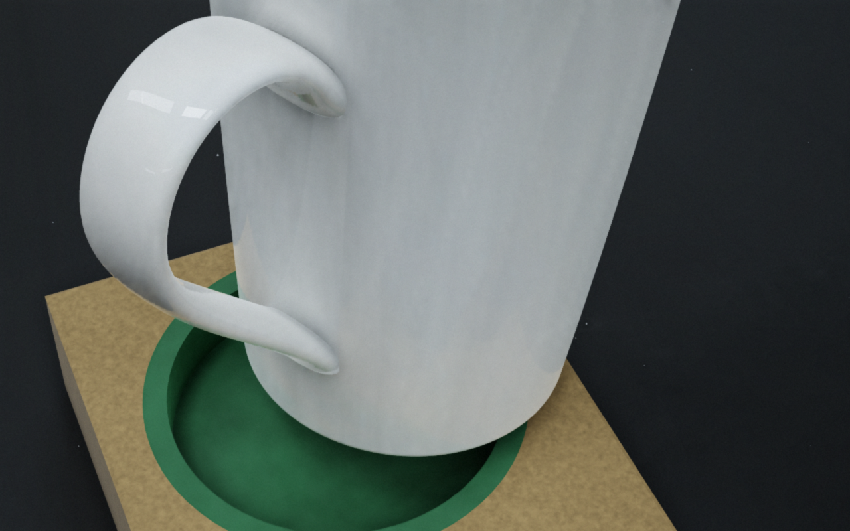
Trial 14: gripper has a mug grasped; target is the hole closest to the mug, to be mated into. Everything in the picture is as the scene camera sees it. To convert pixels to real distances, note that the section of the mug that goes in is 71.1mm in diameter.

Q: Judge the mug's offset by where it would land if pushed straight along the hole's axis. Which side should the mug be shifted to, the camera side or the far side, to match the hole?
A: The camera side, 10.9 mm.
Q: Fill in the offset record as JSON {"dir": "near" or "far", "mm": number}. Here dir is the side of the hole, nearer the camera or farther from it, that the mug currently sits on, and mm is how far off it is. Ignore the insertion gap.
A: {"dir": "far", "mm": 10.9}
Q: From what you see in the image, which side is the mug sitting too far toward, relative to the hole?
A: The right
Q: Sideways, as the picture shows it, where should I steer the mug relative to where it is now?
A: Further left
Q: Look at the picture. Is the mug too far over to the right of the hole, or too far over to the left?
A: right
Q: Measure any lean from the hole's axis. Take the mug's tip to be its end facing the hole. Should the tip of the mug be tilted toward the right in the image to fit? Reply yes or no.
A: yes
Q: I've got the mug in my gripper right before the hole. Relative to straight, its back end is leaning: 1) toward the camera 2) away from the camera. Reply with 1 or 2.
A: 2
